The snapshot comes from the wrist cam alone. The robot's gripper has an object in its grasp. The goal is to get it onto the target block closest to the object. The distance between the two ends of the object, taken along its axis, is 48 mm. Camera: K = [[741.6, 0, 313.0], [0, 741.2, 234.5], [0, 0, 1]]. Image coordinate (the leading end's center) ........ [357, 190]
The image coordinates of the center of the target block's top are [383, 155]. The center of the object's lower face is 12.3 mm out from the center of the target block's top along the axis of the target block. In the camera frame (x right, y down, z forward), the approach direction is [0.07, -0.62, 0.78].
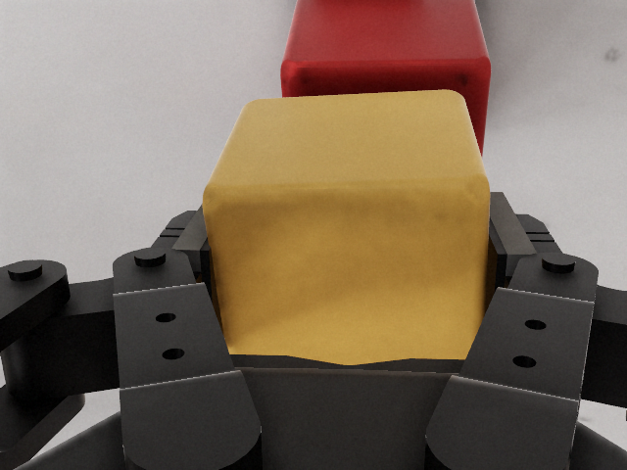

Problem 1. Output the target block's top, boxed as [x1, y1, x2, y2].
[279, 64, 492, 231]
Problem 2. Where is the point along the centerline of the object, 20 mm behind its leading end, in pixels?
[354, 232]
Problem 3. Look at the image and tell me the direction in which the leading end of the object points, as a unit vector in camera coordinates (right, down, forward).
[0.08, -0.49, 0.87]
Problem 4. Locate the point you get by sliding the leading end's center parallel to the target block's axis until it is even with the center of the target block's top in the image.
[358, 161]
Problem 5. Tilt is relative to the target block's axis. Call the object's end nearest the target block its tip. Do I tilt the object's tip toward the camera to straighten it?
Yes.
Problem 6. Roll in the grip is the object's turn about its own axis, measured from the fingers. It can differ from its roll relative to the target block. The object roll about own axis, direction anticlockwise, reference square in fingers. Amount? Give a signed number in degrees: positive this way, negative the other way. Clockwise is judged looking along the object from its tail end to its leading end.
3
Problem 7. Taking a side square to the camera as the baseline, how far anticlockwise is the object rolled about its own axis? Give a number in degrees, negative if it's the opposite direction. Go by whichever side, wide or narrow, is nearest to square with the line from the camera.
6
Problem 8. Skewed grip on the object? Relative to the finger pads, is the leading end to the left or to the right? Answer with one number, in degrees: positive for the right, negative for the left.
1
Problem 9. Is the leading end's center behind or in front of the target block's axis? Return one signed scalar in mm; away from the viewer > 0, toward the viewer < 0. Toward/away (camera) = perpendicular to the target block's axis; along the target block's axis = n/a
1.8
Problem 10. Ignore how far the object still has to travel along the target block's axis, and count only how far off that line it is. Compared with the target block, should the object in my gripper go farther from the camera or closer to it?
It should go closer to the camera.
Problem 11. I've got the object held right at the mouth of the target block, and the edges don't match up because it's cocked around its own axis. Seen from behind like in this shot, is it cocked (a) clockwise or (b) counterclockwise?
b
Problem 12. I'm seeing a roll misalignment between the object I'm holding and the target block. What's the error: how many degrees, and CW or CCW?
2° CCW
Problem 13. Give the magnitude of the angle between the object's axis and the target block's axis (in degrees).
9 deg
